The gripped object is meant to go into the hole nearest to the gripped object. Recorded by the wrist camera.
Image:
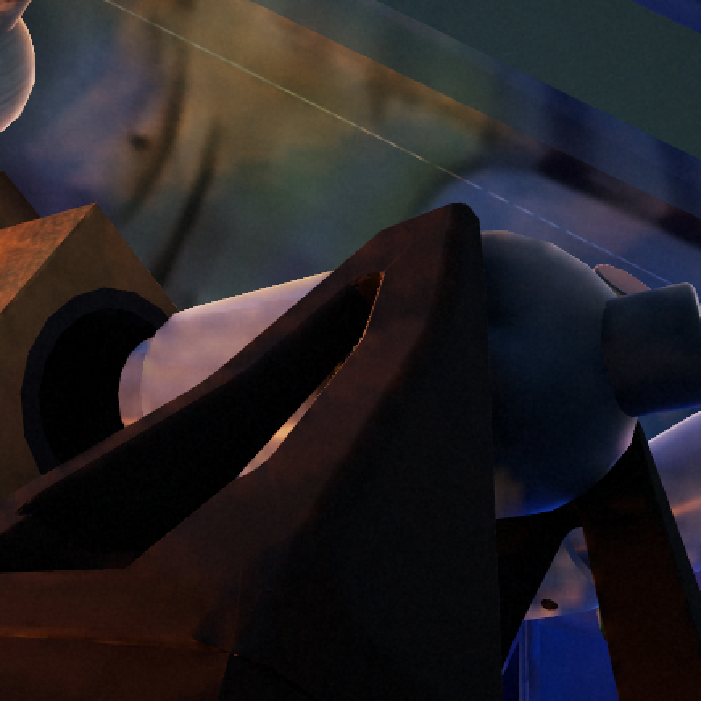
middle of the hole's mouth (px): (116, 399)
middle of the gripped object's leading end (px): (165, 397)
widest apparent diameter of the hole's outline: 184 px
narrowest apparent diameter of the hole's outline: 143 px
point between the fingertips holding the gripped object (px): (512, 326)
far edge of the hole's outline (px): (183, 396)
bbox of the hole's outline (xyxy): [39, 308, 183, 492]
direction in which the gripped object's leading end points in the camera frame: [-0.70, 0.15, 0.69]
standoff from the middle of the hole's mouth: 14.4 mm
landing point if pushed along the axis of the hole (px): (114, 399)
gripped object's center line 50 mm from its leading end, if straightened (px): (403, 389)
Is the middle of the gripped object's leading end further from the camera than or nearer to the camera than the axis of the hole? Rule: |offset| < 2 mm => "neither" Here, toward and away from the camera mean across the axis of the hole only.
neither
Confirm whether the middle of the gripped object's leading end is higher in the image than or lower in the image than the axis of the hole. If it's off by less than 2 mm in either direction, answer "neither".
neither
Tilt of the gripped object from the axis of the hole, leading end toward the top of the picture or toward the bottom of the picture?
down
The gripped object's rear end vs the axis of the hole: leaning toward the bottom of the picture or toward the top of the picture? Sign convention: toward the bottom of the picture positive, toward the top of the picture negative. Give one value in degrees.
-2
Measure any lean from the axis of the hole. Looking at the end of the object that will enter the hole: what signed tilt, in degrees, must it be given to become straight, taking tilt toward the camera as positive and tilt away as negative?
-2°
